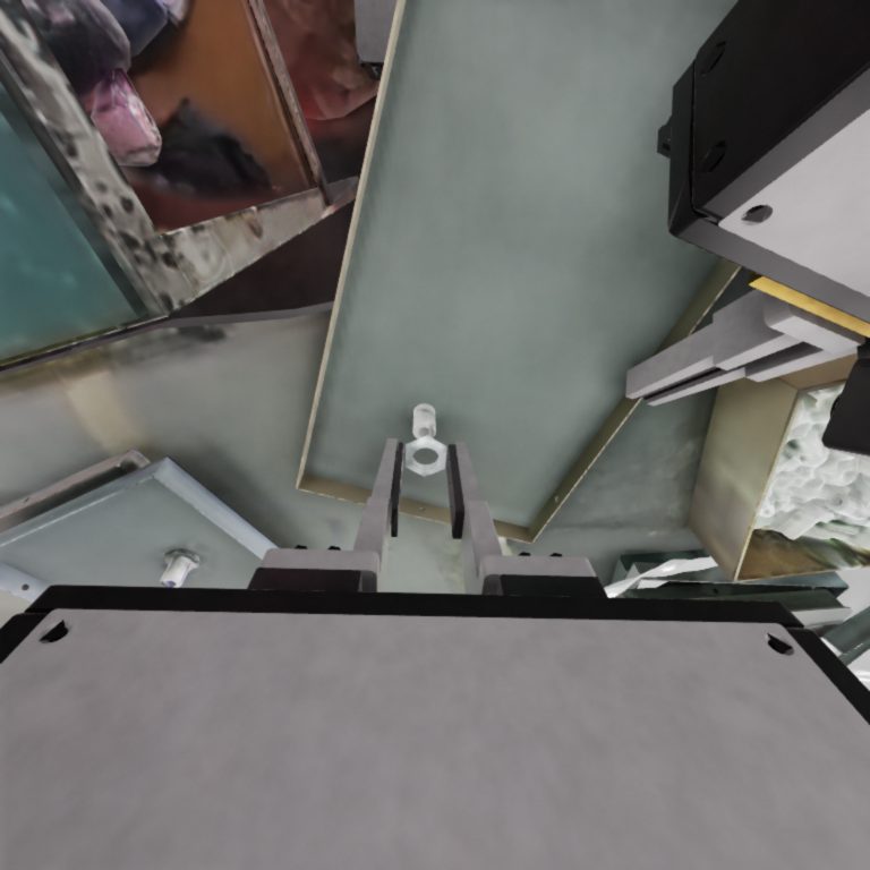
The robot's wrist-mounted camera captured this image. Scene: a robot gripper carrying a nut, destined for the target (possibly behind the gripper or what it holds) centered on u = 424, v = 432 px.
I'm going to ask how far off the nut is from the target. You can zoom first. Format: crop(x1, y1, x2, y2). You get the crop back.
crop(370, 370, 490, 490)
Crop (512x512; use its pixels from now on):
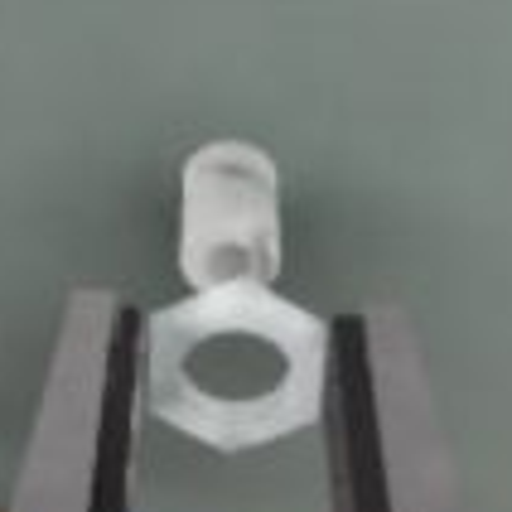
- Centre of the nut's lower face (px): [236, 356]
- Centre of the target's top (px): [230, 264]
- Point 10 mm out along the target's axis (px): [230, 317]
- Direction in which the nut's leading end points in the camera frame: [-0.01, -0.53, 0.85]
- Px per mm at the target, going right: 9.0
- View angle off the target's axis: 35°
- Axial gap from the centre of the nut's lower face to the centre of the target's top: 20.5 mm
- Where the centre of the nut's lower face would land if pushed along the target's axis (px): [235, 243]
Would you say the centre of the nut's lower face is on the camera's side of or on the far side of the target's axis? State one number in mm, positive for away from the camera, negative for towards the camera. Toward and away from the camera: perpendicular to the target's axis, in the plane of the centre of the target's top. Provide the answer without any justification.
-2.8
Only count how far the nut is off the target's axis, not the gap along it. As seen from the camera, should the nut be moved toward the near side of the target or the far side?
far
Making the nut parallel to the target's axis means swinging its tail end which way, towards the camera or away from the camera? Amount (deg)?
3° away
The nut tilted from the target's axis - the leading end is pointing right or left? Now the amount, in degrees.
1° right
